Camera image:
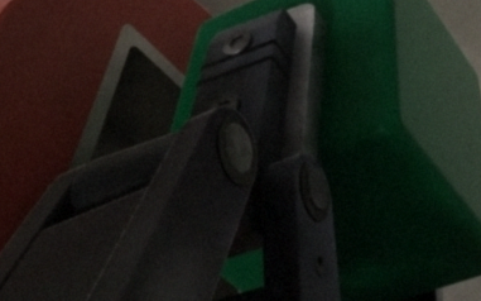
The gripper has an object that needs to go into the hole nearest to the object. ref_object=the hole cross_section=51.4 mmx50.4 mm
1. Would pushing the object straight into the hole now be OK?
Not yet. Move the object 5.1 mm toward the camera. Then push it straight in.
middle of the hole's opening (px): (177, 197)
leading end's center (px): (241, 171)
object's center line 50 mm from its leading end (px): (444, 93)
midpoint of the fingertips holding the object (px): (335, 97)
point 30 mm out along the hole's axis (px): (293, 152)
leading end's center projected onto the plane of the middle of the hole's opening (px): (190, 190)
